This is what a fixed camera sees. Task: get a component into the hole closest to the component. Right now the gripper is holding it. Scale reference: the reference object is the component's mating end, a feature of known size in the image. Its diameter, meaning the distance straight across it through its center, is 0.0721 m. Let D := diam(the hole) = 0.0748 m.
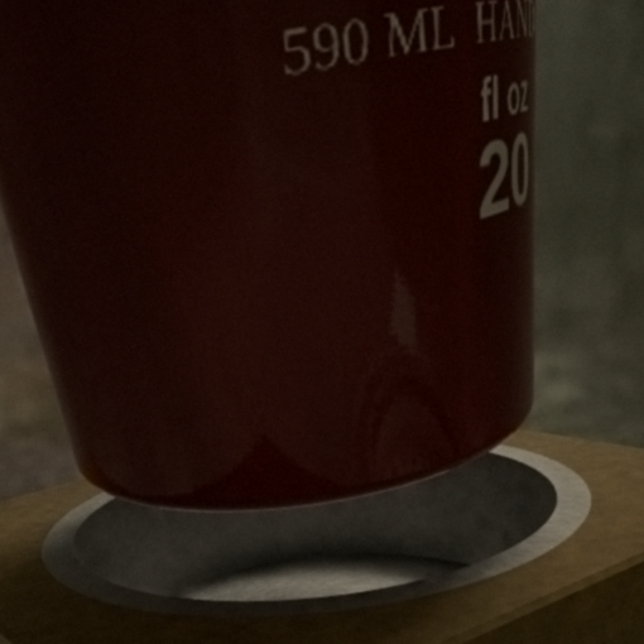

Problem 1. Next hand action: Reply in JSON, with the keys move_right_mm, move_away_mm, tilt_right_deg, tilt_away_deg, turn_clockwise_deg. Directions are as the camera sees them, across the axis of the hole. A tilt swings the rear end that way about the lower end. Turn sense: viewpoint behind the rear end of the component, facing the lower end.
{"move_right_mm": -0.1, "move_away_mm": 0.2, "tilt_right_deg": 2, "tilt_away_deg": 4, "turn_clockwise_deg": 0}
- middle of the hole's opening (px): (308, 505)
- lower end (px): (300, 427)
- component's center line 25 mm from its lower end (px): (277, 266)
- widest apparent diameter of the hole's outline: 486 px
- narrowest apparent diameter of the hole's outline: 150 px
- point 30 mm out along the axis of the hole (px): (287, 316)
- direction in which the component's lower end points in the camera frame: [0.16, 0.93, 0.33]
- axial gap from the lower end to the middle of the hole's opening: 12.8 mm
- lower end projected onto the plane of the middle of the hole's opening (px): (309, 505)
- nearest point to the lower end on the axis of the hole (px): (300, 427)
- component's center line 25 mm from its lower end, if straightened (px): (282, 264)
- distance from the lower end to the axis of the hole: 0.2 mm
